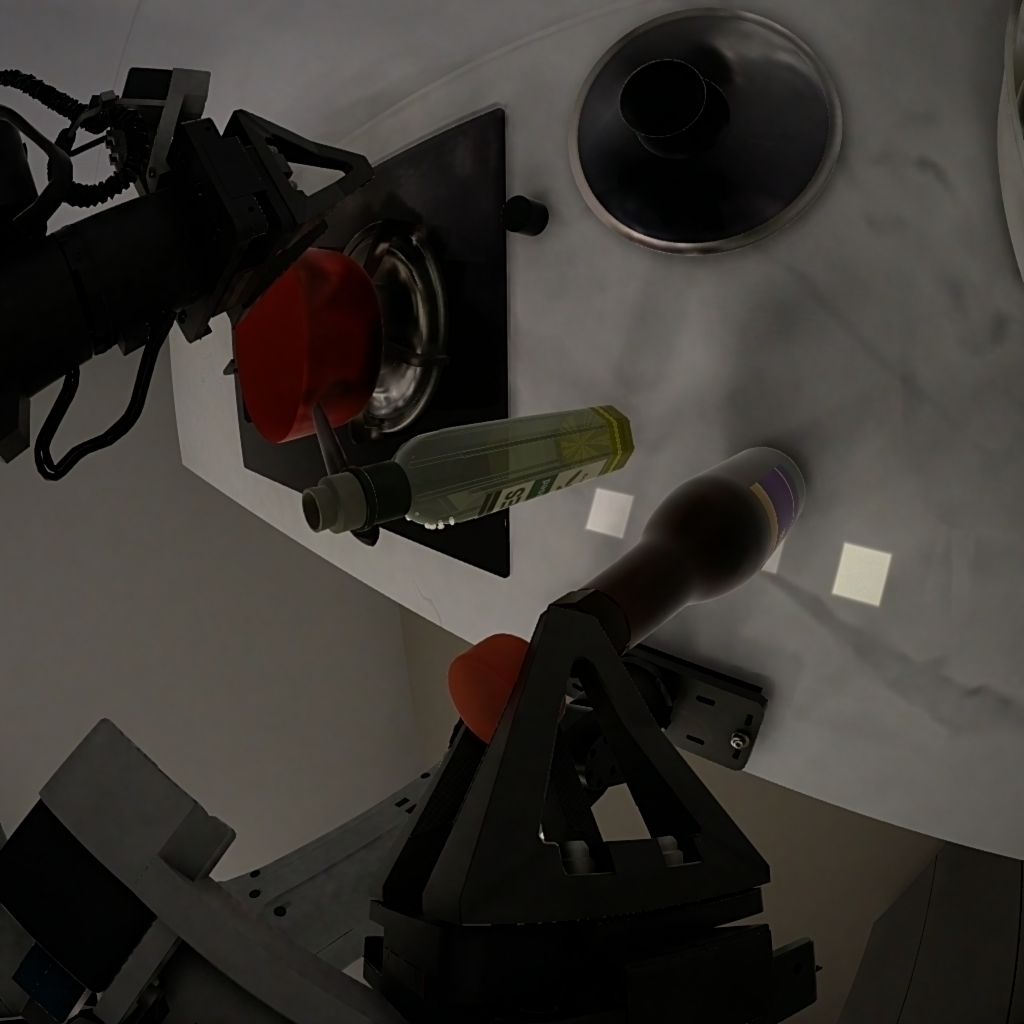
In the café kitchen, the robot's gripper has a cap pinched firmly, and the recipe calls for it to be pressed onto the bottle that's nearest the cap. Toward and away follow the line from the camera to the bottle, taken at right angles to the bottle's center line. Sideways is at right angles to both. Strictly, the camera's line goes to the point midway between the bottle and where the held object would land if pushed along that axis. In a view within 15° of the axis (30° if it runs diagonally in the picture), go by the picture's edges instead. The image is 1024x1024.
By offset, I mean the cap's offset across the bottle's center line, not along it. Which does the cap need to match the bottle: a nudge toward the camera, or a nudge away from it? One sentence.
It needs a nudge toward the camera.
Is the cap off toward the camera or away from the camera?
away from the camera
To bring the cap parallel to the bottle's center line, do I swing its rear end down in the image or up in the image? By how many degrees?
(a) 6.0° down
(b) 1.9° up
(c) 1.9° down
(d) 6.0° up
b
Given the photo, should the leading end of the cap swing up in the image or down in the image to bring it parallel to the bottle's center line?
down
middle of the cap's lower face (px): (522, 680)
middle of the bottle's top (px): (573, 641)
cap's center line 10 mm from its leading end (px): (497, 699)
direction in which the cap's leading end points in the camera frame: [0.66, -0.28, 0.70]
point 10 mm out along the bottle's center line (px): (551, 657)
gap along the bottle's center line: 17.2 mm
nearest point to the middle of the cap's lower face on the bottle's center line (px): (533, 670)
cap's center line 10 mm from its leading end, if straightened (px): (496, 698)
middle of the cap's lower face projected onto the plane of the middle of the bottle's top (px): (561, 652)
